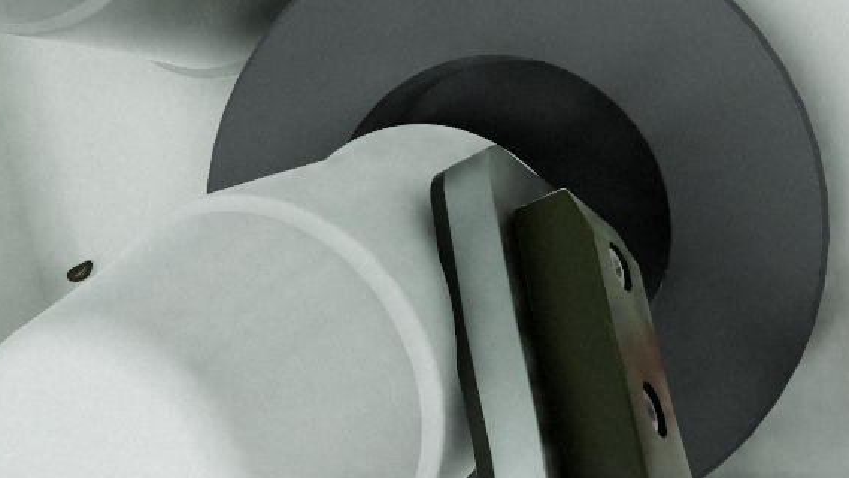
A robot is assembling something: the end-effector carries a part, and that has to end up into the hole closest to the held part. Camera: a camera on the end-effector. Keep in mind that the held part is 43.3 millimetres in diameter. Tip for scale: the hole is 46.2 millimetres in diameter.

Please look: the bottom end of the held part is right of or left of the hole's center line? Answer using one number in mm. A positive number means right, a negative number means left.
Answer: -7.2
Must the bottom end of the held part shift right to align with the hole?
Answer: yes
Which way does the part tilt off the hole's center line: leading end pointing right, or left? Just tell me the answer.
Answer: right
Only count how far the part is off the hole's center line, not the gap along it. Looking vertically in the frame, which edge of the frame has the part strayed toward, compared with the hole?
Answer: The bottom edge
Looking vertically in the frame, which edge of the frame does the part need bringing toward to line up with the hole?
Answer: The top edge
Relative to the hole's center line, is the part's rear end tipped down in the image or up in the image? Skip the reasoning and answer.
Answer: down
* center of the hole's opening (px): (491, 230)
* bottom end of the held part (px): (429, 288)
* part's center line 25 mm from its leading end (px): (344, 340)
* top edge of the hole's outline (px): (493, 54)
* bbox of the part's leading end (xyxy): [285, 124, 591, 447]
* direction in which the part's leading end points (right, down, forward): [0.41, -0.16, 0.90]
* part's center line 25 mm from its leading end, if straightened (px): (373, 325)
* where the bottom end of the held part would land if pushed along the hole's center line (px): (438, 283)
